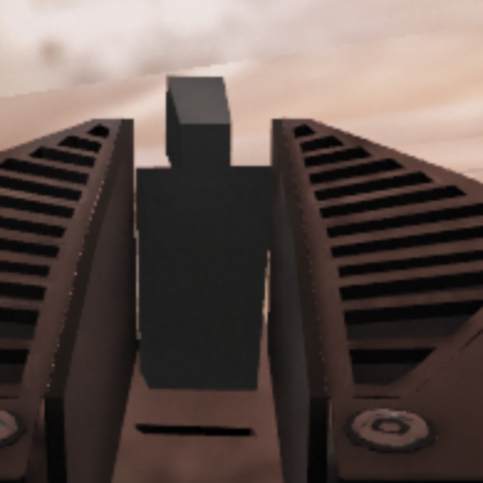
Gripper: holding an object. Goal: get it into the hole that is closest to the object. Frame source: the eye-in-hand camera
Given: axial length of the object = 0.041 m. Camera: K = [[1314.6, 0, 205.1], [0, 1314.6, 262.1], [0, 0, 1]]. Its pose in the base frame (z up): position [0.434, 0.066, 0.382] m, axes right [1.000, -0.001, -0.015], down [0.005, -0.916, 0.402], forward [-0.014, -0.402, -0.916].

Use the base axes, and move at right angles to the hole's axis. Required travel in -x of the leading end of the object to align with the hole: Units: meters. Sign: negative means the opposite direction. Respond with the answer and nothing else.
0.0005

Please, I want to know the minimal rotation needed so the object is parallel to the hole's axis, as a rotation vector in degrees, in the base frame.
[-13, 0, 1]

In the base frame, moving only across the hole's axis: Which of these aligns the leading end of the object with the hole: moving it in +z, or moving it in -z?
-z

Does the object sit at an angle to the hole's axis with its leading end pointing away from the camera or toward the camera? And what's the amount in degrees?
13.4° away

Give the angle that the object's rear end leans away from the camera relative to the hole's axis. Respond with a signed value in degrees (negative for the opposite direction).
-13.4

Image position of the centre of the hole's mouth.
(195, 431)

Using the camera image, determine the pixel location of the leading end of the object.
(199, 392)

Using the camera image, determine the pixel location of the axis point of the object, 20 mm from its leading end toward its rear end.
(201, 256)

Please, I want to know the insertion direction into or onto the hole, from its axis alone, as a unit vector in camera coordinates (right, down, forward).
[0.00, 0.92, 0.40]

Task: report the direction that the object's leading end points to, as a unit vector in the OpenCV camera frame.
[-0.01, 0.80, 0.60]

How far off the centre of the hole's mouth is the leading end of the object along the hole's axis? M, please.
0.0062 m

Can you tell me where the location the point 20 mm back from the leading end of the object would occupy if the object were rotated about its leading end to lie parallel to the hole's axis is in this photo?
(199, 235)

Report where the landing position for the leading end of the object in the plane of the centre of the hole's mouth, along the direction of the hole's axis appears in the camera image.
(199, 437)
